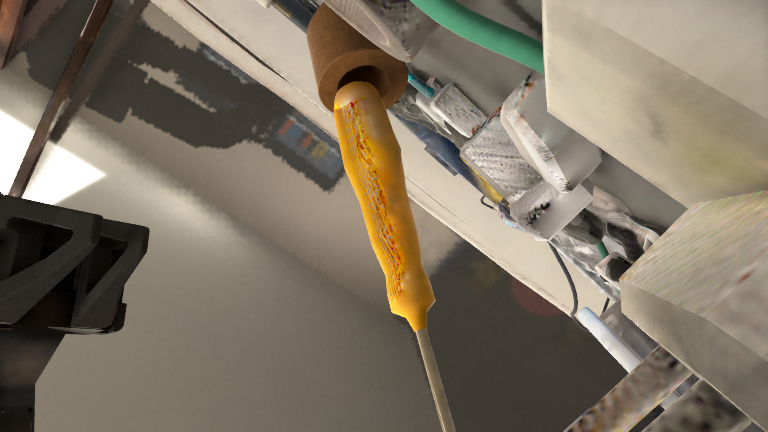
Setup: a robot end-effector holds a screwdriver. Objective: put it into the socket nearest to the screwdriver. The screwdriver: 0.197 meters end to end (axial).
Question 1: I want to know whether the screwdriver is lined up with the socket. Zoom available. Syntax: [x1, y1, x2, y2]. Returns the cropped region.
[280, 10, 500, 230]
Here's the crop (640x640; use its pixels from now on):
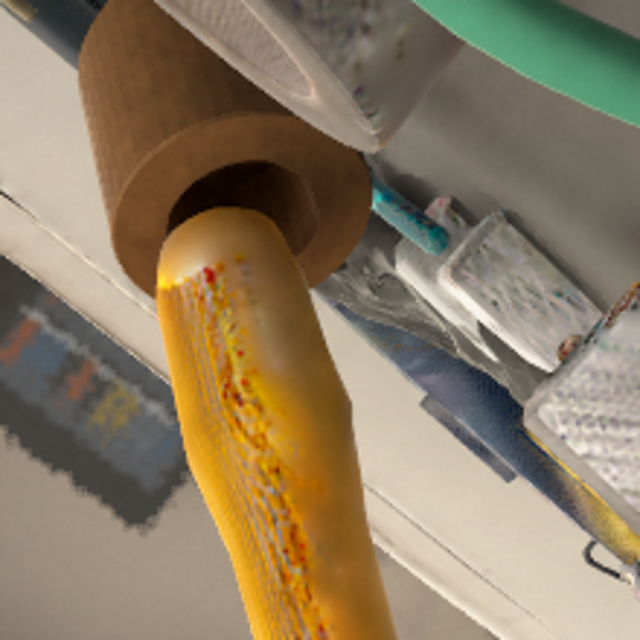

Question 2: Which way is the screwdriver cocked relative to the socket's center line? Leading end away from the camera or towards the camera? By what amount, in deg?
2° towards
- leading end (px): (217, 238)
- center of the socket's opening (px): (244, 223)
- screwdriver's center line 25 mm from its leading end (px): (254, 377)
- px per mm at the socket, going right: 7.0
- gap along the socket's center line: 1.6 mm
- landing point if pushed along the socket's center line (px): (215, 230)
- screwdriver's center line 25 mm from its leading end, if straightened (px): (254, 373)
